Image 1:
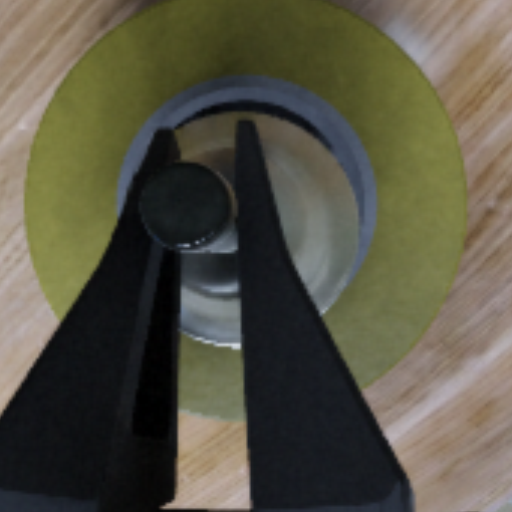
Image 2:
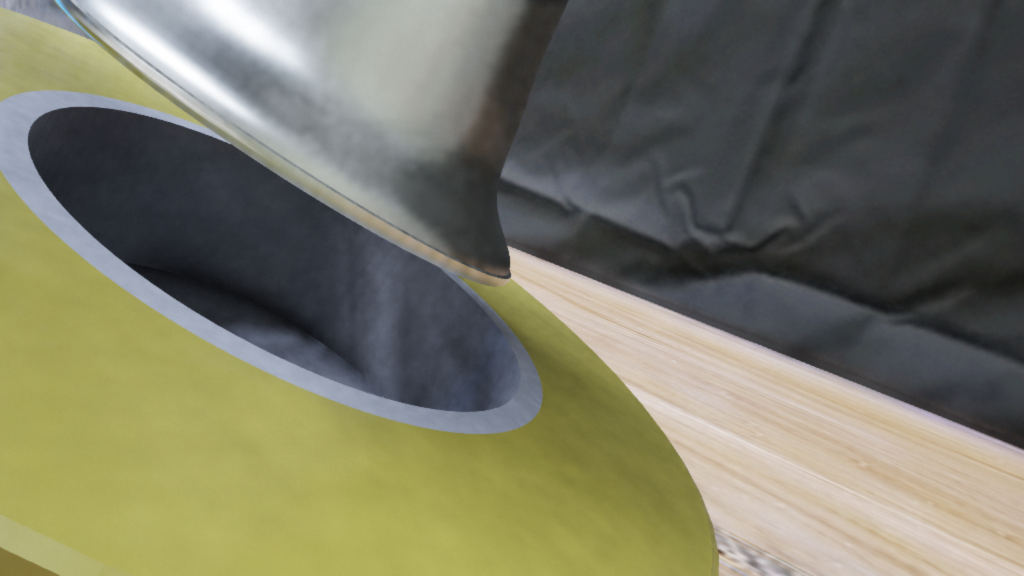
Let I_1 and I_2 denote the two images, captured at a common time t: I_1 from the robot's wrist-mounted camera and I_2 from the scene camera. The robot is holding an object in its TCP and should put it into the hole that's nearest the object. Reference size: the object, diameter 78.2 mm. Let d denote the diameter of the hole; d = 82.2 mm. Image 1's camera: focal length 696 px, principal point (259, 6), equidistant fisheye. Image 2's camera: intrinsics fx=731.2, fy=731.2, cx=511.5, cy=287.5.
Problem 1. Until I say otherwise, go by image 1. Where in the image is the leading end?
(238, 228)
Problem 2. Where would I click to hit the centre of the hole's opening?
(247, 203)
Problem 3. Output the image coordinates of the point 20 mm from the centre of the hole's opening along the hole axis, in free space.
(248, 202)
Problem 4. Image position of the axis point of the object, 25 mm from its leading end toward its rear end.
(232, 226)
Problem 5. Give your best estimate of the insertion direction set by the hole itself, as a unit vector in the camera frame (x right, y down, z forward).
[-0.04, 0.28, 0.96]
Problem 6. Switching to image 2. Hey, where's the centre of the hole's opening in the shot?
(310, 248)
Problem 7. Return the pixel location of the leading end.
(304, 146)
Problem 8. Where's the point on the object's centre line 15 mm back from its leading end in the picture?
(356, 66)
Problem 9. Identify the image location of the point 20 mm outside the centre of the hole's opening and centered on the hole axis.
(372, 143)
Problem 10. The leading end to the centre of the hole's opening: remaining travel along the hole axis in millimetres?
13.6 mm
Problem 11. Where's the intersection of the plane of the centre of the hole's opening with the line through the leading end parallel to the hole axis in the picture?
(264, 217)
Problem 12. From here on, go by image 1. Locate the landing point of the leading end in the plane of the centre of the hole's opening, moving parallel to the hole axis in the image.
(238, 227)
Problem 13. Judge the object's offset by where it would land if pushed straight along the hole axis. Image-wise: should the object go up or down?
Up
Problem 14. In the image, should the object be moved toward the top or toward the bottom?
Top
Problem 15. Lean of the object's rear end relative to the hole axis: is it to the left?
Yes
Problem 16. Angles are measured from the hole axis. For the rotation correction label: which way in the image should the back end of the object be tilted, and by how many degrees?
Right, 4°
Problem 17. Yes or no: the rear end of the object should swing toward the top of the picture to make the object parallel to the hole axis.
No
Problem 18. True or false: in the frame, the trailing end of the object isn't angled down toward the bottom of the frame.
True
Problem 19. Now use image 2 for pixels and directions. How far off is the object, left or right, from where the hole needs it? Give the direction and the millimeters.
8.7 mm left
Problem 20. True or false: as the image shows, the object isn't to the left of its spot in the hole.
False
